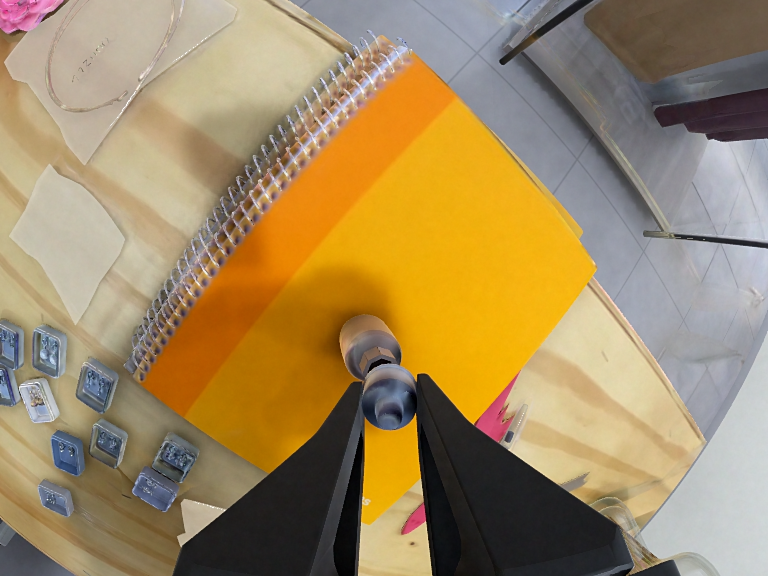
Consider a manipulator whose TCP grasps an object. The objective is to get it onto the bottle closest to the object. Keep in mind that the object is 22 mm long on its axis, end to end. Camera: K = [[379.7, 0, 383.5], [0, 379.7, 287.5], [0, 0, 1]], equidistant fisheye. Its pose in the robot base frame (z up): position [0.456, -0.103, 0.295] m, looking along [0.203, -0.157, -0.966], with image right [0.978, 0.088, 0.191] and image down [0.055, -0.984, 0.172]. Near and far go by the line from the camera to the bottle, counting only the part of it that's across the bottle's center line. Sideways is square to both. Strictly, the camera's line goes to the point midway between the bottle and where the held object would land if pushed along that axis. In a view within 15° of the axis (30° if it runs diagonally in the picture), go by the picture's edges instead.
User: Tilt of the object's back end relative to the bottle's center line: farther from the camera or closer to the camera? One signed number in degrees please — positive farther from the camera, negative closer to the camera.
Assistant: -9
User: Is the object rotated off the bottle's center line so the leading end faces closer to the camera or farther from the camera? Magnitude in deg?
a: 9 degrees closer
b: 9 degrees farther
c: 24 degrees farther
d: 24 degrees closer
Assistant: b
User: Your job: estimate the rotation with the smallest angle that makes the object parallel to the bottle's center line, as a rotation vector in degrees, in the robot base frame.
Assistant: [3, 12, 0]
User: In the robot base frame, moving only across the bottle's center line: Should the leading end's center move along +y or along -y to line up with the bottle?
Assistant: +y
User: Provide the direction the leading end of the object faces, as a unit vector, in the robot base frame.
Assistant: [0.21, -0.06, -0.98]
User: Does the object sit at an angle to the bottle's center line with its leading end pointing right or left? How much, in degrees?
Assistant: right, 9 degrees
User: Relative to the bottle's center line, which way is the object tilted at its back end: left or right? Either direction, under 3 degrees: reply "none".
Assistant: left
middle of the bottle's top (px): (381, 372)
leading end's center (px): (390, 389)
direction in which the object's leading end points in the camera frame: [0.02, -0.10, 0.99]
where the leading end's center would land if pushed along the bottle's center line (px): (382, 373)
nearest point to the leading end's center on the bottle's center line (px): (389, 387)
